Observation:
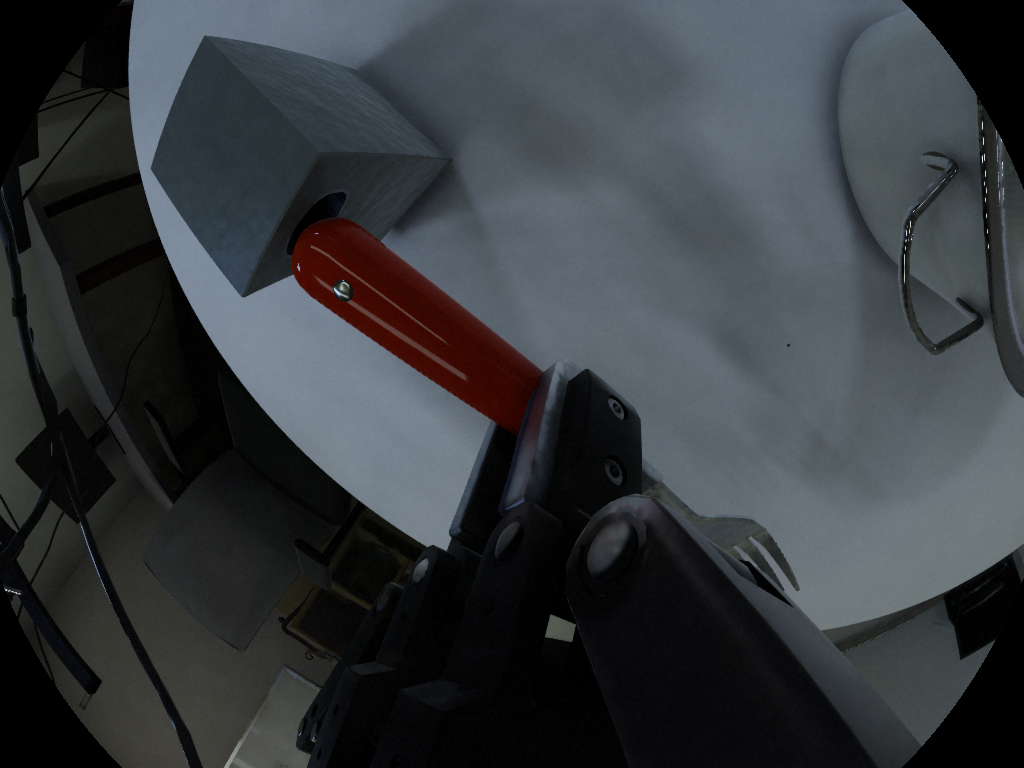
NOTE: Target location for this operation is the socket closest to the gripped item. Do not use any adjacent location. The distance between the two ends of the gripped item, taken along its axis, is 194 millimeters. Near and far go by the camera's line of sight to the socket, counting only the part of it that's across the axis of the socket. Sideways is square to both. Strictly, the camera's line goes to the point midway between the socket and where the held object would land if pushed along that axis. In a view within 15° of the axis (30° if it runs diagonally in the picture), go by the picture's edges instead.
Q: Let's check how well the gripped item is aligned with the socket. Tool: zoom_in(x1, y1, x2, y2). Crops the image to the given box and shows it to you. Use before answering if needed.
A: zoom_in(180, 120, 550, 490)
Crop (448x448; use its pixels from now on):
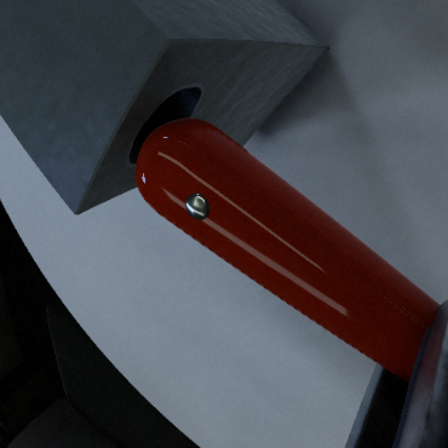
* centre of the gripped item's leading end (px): (148, 143)
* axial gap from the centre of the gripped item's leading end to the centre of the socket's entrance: 3.1 mm
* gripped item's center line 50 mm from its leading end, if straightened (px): (336, 343)
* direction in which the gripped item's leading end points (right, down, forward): [-0.78, -0.57, -0.26]
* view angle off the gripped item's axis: 66°
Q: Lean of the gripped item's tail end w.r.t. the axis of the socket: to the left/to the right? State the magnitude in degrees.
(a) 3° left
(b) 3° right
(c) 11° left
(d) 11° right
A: d
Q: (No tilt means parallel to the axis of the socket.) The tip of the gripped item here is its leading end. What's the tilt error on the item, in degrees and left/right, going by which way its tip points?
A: 11° left
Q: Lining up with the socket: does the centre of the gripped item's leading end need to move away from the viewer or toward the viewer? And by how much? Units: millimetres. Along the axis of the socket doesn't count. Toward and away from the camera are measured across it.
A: away, 6.4 mm
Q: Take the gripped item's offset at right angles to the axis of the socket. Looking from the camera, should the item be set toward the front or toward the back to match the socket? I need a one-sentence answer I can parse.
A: It should be set toward the back.
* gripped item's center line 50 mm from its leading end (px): (370, 303)
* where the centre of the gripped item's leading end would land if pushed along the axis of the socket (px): (138, 132)
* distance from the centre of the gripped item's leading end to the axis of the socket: 7.7 mm
